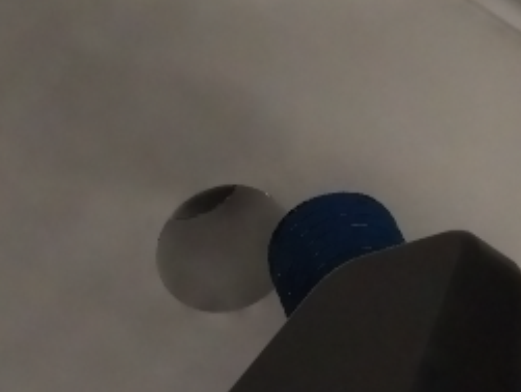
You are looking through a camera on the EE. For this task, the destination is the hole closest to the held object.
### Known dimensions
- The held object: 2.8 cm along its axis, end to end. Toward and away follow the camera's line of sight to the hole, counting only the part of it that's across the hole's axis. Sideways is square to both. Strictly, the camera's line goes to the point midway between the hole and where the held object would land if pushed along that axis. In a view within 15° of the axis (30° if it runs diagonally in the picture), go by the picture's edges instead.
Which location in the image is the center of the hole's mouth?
[226, 250]
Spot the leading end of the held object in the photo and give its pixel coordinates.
[331, 245]
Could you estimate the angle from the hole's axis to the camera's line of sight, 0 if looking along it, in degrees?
30
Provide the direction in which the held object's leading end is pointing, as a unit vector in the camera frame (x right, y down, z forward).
[-0.23, -0.41, 0.88]
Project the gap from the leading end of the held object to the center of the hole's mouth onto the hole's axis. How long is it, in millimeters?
9.1 mm
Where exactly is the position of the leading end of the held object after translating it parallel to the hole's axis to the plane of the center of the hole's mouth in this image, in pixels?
[294, 181]
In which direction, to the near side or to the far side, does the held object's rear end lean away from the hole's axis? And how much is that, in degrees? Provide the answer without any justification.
3° to the far side
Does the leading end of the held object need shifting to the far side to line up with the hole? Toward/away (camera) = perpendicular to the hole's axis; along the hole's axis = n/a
yes
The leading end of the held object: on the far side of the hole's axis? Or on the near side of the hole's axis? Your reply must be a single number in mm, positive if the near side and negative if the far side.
2.1
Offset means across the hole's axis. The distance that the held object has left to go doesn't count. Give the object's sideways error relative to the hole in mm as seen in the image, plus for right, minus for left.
+5.9 mm
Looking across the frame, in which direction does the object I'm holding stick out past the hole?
To the right.
